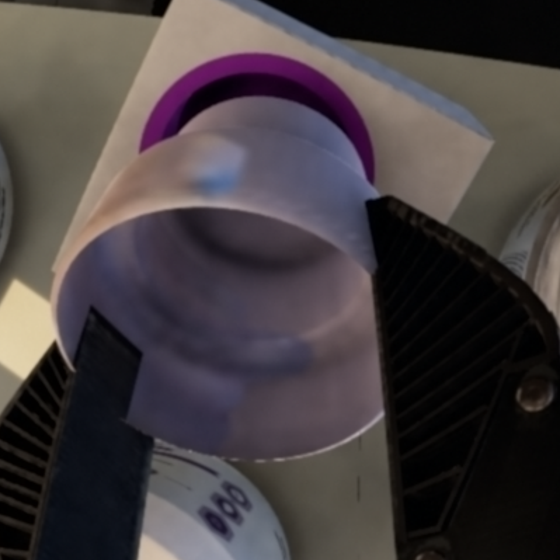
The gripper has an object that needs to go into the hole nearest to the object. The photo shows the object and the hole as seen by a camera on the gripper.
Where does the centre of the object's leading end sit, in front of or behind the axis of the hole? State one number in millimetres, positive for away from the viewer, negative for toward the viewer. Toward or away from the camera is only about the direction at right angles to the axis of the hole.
0
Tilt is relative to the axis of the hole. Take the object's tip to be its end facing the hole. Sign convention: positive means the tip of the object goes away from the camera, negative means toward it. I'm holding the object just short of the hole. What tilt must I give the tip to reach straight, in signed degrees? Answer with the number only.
15
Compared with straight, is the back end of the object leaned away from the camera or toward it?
Away from the camera
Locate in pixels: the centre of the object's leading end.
[265, 182]
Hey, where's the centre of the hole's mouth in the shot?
[254, 171]
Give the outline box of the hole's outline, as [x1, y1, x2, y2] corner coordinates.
[157, 72, 355, 263]
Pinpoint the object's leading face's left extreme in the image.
[172, 156]
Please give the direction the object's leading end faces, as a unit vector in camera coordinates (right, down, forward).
[0.14, -0.46, 0.88]
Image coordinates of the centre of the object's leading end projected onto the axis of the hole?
[252, 178]
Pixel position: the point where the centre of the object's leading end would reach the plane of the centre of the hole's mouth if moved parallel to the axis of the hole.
[267, 176]
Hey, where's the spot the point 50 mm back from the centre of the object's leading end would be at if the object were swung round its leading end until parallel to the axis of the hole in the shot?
[243, 269]
